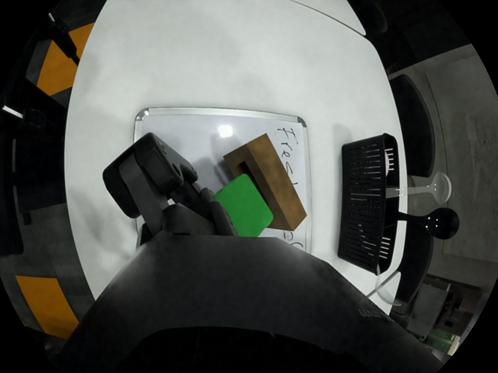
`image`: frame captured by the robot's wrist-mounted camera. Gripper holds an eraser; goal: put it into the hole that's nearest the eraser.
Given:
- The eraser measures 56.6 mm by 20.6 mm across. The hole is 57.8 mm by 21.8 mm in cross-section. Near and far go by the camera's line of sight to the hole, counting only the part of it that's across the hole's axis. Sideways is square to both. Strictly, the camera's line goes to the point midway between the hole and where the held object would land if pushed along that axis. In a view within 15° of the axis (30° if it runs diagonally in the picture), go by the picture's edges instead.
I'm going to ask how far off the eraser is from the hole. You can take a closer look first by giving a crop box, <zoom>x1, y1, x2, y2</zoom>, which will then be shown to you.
<zoom>190, 130, 310, 250</zoom>
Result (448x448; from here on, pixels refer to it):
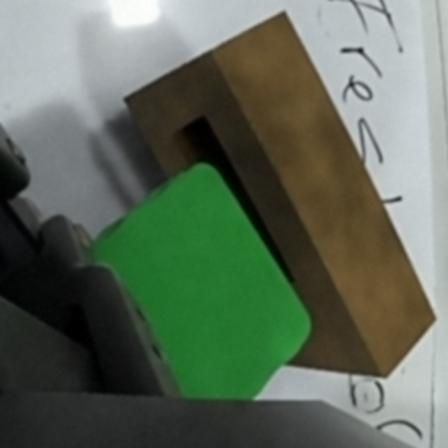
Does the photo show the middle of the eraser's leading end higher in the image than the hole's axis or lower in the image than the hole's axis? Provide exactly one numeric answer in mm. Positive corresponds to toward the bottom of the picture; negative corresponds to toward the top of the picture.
12.2
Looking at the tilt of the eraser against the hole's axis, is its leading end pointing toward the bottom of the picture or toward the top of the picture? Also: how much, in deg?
2° up
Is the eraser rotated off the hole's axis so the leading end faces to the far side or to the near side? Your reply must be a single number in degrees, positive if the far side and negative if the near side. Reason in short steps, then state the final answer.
Leading end at (243, 249)
30 mm back along its center line: (169, 316)
If it were straight, that would be at (163, 314)
The difference has a component of 3.2 px to the near side
At about 1.47 px/mm, that's 3.2 / 1.47 = 2.2 mm
Its tail end leans asin(2.2 / 30) = 4° that way, so its leading end points to the far side
Final answer: 4
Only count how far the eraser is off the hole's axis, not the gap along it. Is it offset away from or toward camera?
Toward
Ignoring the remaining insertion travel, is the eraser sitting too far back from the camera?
No.
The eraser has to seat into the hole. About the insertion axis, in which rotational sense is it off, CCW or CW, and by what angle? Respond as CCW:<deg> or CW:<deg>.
CCW:4
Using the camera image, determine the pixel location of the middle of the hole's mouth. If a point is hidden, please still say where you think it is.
(231, 205)
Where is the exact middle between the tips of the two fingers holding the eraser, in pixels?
(120, 349)
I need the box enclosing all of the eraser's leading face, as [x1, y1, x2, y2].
[173, 161, 315, 326]
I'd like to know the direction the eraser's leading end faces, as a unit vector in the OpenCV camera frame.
[0.63, -0.52, 0.57]
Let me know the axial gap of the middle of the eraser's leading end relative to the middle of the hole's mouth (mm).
15.8
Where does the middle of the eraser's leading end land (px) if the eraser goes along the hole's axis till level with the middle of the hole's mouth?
(280, 219)
